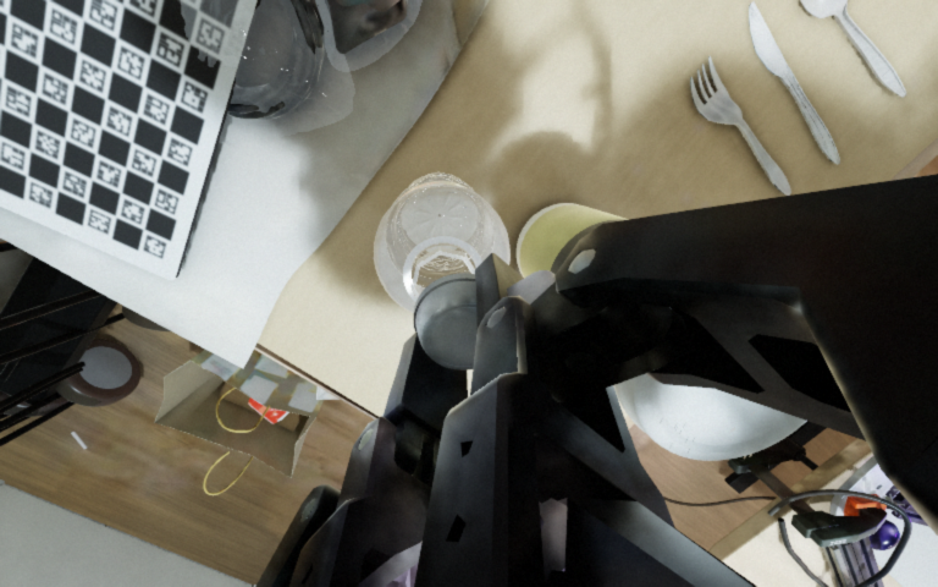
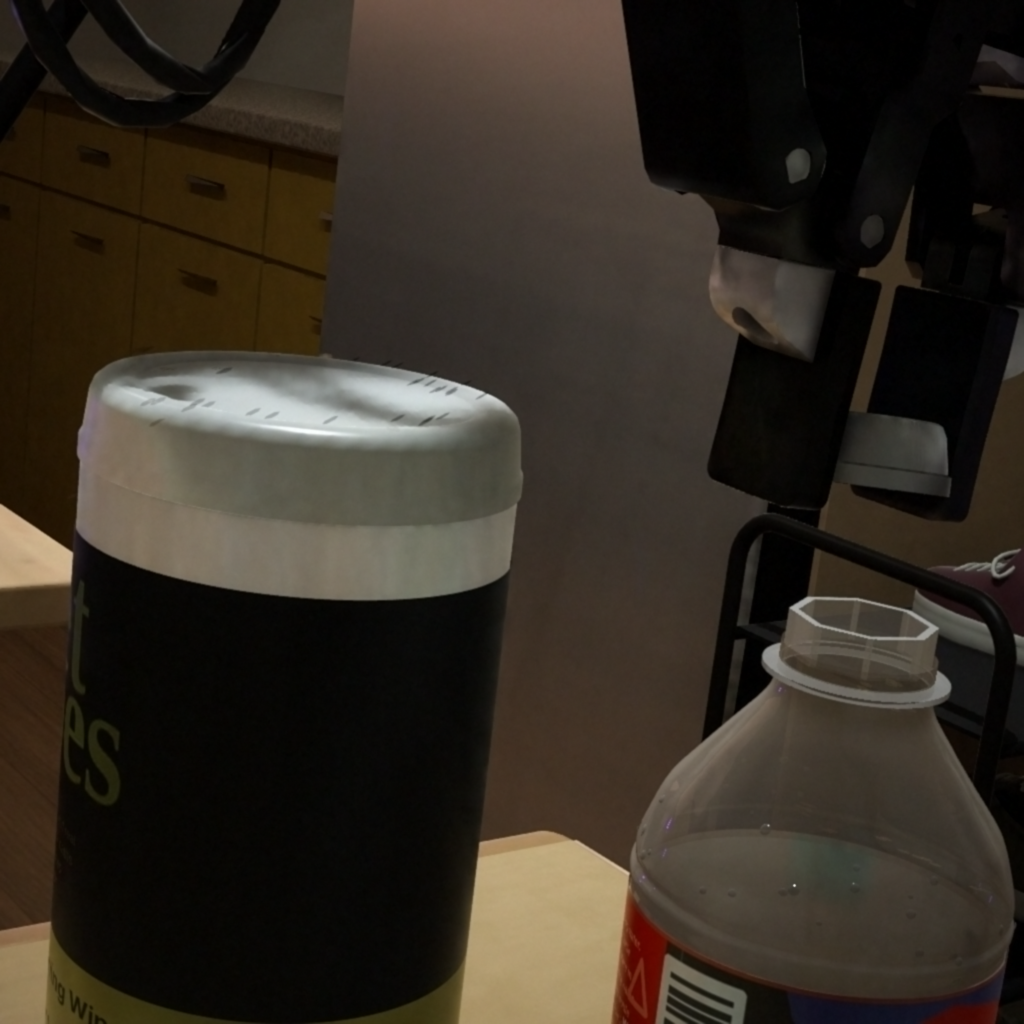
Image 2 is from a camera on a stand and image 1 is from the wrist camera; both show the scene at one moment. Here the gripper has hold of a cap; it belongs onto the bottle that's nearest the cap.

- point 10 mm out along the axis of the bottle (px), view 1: [446, 293]
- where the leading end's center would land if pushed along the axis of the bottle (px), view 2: [837, 607]
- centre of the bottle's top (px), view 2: [864, 617]
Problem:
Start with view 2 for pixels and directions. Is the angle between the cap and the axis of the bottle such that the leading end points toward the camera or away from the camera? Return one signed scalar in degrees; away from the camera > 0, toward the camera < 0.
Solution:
-11.1
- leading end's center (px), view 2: [857, 485]
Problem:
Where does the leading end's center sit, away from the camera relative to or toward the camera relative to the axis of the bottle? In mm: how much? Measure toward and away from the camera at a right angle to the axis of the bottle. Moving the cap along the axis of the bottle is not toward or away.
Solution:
away, 3.3 mm
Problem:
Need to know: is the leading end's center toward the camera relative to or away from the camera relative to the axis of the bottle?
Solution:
away
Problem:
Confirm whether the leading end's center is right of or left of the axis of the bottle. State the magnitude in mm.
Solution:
left, 4.6 mm
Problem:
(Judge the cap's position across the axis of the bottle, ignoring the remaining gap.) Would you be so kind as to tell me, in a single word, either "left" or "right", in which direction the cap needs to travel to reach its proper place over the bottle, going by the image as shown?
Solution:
right
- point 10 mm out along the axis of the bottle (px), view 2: [873, 559]
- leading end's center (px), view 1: [462, 315]
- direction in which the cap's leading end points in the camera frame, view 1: [-0.11, -0.51, 0.85]
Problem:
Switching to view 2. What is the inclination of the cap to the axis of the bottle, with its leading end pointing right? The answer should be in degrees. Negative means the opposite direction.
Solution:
1.5
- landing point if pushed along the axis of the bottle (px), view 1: [458, 292]
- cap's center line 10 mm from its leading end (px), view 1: [465, 334]
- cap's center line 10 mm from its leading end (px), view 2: [865, 425]
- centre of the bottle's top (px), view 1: [445, 284]
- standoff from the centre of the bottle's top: 21.1 mm
